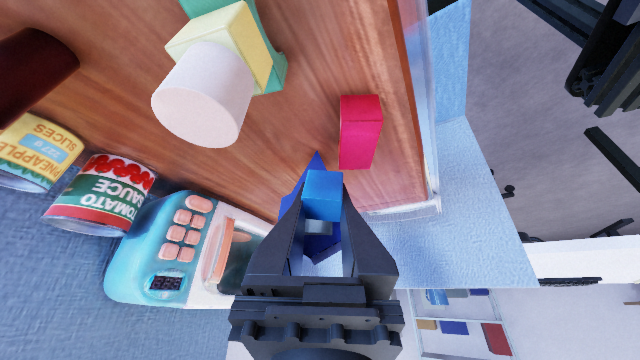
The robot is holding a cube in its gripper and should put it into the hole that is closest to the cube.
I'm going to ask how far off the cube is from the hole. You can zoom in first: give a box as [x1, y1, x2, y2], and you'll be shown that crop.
[260, 150, 380, 270]
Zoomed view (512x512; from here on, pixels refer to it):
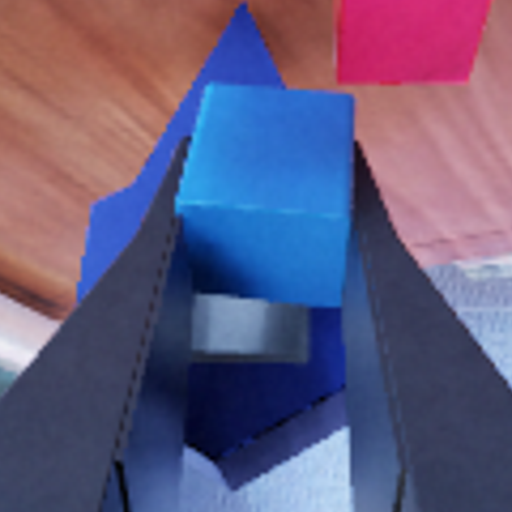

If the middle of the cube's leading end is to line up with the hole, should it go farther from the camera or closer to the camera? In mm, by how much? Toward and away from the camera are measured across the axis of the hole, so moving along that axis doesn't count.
2.2 mm closer

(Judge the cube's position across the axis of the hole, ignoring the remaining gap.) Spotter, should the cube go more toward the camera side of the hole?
Yes

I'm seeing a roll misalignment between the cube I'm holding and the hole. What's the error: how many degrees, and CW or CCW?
5° CW

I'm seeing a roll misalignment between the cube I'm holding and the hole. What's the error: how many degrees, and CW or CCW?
5° CW

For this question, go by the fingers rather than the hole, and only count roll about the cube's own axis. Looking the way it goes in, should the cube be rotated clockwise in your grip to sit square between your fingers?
No

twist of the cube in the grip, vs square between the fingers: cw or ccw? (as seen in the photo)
cw

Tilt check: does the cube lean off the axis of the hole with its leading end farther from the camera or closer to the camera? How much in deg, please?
9° closer

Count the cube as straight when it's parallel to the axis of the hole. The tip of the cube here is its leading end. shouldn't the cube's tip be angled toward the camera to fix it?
no
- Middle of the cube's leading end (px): [273, 239]
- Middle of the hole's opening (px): [225, 279]
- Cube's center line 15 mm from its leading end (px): [272, 193]
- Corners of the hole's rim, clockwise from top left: [159, 213], [300, 213], [298, 352], [143, 350]
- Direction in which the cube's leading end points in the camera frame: [0.02, 0.68, 0.73]
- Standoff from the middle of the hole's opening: 9.1 mm
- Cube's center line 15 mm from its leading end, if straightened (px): [267, 205]
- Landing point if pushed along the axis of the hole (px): [275, 257]
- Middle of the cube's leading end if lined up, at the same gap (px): [219, 262]
